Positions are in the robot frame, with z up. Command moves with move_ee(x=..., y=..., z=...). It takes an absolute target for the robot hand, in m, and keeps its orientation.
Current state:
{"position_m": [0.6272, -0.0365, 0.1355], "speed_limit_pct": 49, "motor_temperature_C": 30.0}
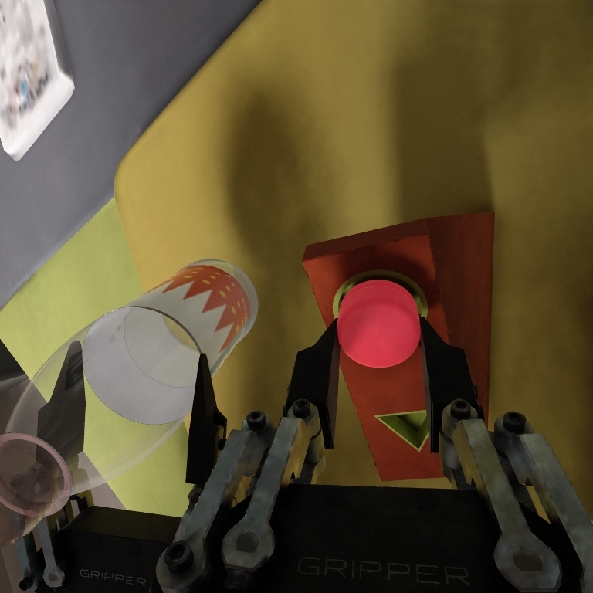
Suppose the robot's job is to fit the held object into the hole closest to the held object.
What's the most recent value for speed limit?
49%
